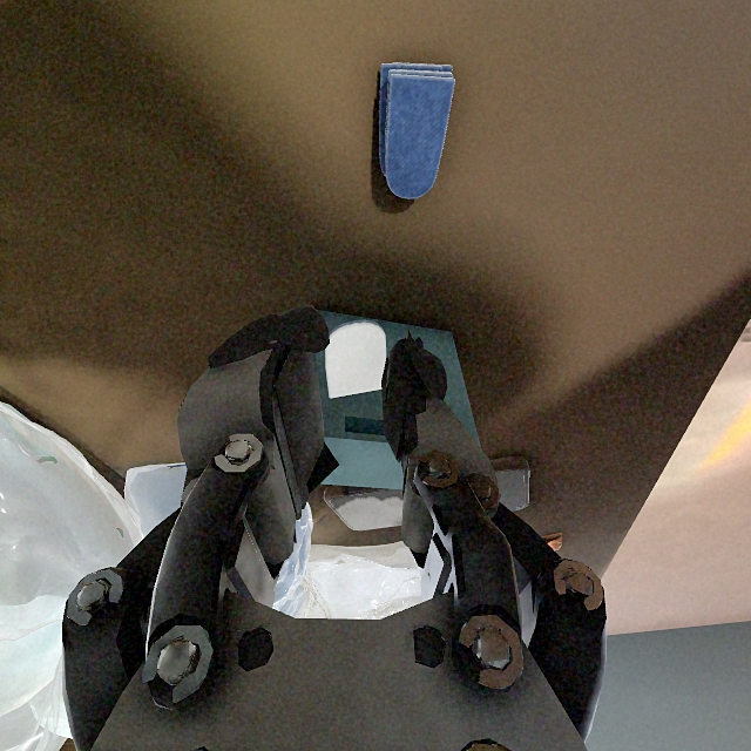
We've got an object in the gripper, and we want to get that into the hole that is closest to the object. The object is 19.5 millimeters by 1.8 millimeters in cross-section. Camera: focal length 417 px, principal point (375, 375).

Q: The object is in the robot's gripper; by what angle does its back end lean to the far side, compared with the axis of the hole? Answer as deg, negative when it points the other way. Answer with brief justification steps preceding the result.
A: Leading end at (356, 391)
30 mm back along its center line: (355, 338)
If it were straight, that would be at (379, 328)
The difference has a component of 14.9 px to the near side
At about 2.29 px/mm, that's 14.9 / 2.29 = 6.5 mm
Its back end leans asin(6.5 / 30) = 13° that way, so its leading end points to the far side
So: -13
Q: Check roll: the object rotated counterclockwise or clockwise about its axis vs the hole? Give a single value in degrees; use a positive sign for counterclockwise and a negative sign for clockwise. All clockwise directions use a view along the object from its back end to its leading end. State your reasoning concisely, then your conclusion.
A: Across its leading end, its midline runs from (329, 396) to (384, 386)
Matched to the hole, that would run from (328, 392) to (385, 391)
So it's rolled about 11° counterclockwise
So: +11
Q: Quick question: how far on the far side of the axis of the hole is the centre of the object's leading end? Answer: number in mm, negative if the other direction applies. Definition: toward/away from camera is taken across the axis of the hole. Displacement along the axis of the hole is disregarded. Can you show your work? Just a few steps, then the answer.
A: Leading end at (356, 391), hole at (375, 426)
Gap along the axis ≈ 24.5 mm
Pushed straight in, it lands at (342, 430)
Its miss has a component of 16.0 px to the near side
Scale that way ≈ 2.06 px/mm
Offset = 16.0 / 2.06 = 7.8 mm
So: -7.8
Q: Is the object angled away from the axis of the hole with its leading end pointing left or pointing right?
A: right
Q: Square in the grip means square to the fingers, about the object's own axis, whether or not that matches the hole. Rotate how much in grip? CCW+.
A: -12°
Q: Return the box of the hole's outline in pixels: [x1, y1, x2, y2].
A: [344, 415, 406, 437]
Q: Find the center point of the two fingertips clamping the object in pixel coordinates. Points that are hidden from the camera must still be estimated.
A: (356, 357)
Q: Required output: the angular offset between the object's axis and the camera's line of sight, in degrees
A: 31 degrees
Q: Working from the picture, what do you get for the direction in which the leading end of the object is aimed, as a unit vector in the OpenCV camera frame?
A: [-0.02, 0.54, 0.84]
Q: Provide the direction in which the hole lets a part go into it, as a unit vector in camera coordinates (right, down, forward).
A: [-0.26, 0.64, 0.72]
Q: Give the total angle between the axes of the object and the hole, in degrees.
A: 16 degrees
